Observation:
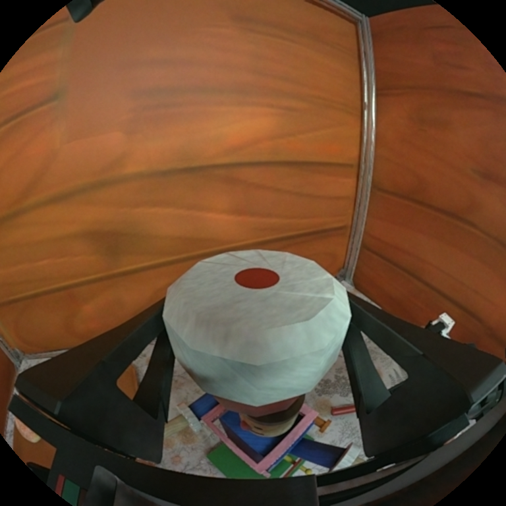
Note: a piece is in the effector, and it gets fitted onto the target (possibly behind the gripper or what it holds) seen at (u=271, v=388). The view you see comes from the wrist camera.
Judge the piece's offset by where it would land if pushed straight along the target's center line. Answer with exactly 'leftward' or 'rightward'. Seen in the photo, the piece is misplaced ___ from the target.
leftward
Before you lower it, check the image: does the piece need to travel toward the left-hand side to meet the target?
No
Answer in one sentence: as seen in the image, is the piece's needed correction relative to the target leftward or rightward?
Its needed correction is rightward.
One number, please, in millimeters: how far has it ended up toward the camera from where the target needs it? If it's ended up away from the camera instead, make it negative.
+1.2 mm
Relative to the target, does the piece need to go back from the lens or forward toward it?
Back from the lens, 1.2 mm.
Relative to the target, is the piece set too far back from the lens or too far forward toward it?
Too far forward toward the lens, 1.2 mm.
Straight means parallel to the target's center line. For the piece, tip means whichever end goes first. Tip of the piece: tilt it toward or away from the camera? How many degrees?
Away, 6°
